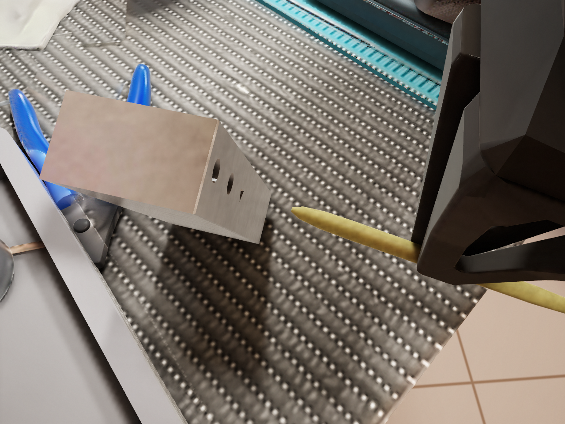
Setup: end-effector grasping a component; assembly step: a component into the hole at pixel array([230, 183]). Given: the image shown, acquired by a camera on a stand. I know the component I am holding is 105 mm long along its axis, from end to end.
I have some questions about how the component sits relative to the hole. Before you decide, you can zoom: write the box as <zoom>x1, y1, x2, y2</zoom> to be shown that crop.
<zoom>160, 110, 370, 320</zoom>
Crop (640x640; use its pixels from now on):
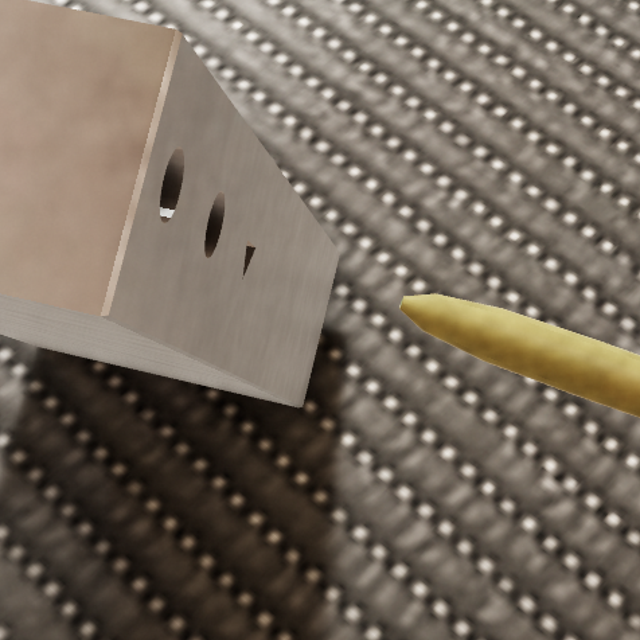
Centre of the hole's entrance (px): (215, 224)
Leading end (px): (401, 302)
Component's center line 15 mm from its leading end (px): (532, 348)
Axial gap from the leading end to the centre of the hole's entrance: 19.9 mm
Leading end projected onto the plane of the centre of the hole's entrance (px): (222, 263)
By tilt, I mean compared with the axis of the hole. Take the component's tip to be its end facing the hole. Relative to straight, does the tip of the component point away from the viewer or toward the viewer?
toward
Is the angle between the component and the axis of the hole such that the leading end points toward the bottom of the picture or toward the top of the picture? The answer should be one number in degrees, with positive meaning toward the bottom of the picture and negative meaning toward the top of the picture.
-7
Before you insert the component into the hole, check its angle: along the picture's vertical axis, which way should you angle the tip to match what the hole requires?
Down
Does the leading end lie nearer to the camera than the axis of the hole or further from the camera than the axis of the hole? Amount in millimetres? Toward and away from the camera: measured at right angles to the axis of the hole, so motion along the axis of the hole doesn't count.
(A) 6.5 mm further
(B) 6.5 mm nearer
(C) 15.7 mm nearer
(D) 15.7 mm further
A
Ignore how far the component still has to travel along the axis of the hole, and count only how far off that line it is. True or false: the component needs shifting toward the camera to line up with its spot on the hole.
True
